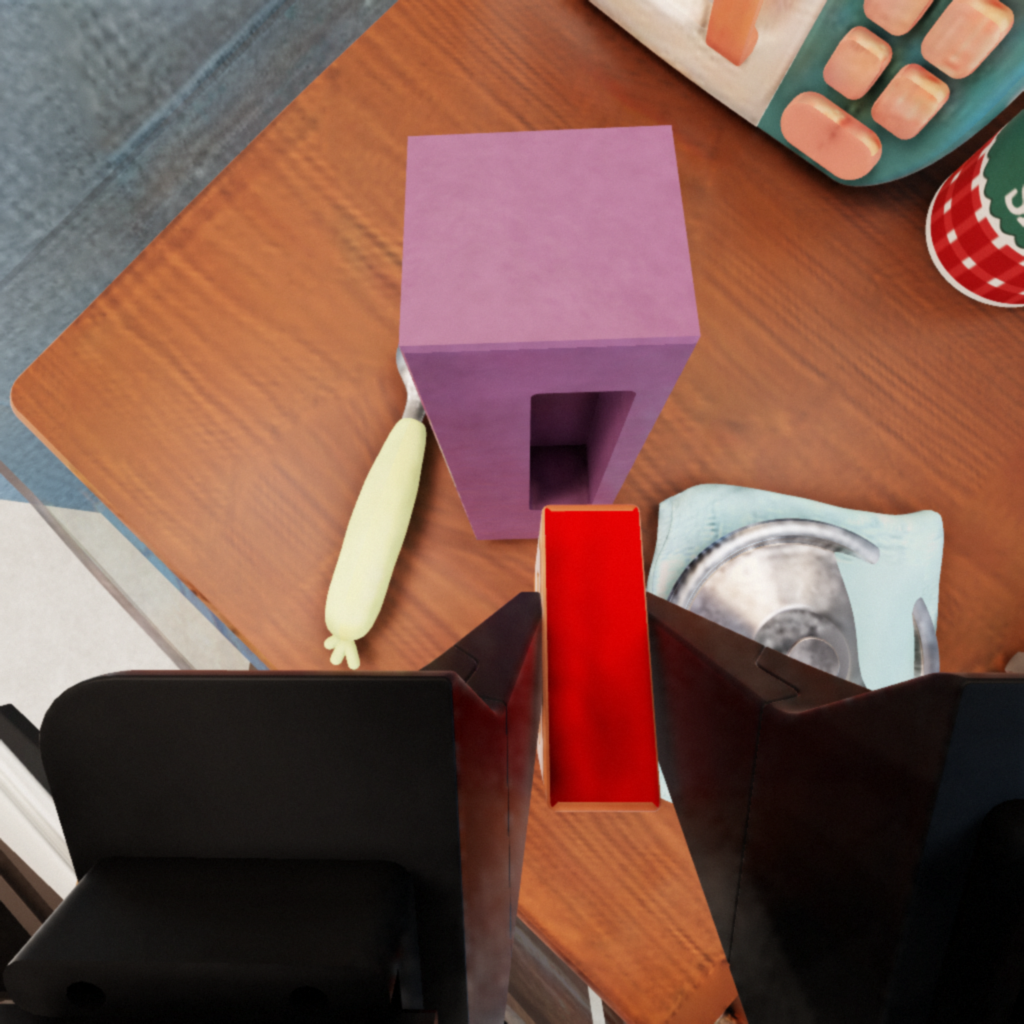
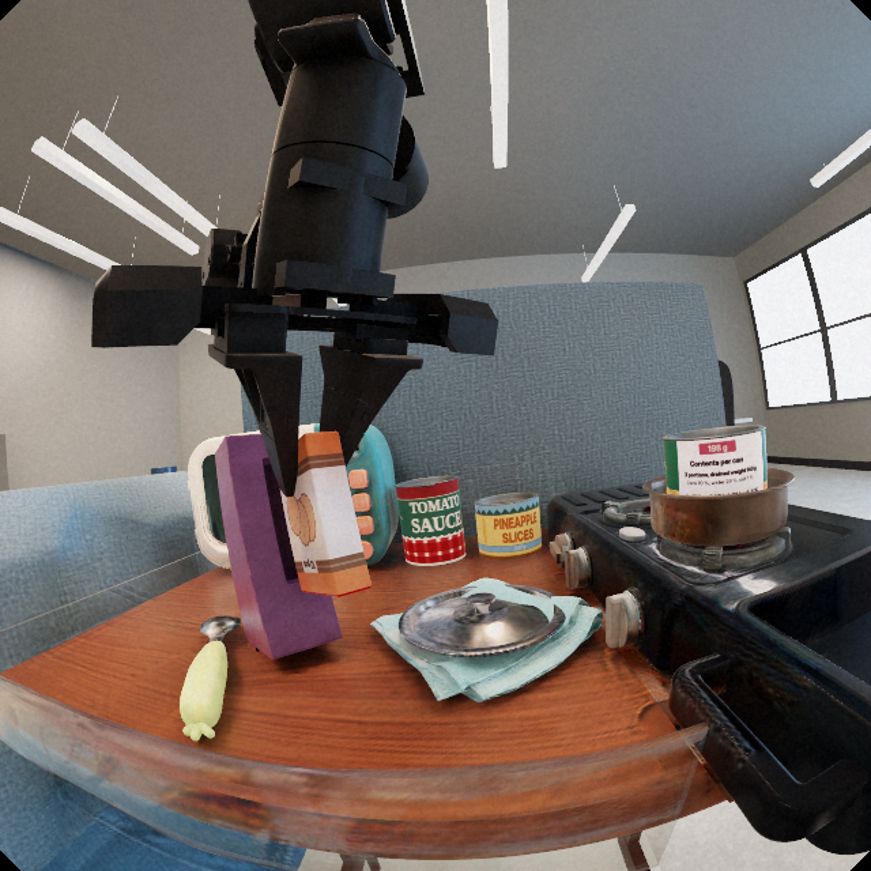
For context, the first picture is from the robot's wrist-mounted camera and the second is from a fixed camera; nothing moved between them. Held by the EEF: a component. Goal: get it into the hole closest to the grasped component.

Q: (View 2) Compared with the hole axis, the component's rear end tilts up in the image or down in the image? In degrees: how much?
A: 1° up

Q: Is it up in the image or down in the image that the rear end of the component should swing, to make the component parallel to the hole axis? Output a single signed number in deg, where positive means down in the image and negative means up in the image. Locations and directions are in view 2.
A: +1

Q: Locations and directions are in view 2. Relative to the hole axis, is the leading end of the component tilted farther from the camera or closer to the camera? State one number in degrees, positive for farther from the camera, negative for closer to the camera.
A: +1

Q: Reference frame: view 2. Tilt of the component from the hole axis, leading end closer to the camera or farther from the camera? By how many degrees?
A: 1° farther

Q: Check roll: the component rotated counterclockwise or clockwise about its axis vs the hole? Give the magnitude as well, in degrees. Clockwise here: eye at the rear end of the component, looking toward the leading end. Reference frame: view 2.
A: 1° clockwise
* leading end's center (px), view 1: (572, 548)
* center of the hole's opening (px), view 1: (568, 466)
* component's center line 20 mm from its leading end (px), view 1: (575, 633)
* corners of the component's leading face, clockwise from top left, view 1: (541, 502), (641, 501), (590, 574), (533, 574)
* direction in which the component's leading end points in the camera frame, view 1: [0.00, -0.96, 0.29]
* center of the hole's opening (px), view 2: (288, 518)
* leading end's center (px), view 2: (301, 523)
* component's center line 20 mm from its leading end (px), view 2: (314, 519)
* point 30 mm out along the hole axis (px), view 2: (306, 512)
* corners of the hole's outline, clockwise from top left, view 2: (261, 458), (291, 455), (317, 577), (287, 584)
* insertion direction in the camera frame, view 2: [-0.61, 0.28, 0.74]
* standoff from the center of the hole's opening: 19.1 mm
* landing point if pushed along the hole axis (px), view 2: (290, 526)
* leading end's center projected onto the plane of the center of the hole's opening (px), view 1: (568, 473)

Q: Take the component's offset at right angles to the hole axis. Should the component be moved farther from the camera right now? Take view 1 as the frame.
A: No

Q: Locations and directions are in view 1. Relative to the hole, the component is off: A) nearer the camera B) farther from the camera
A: B
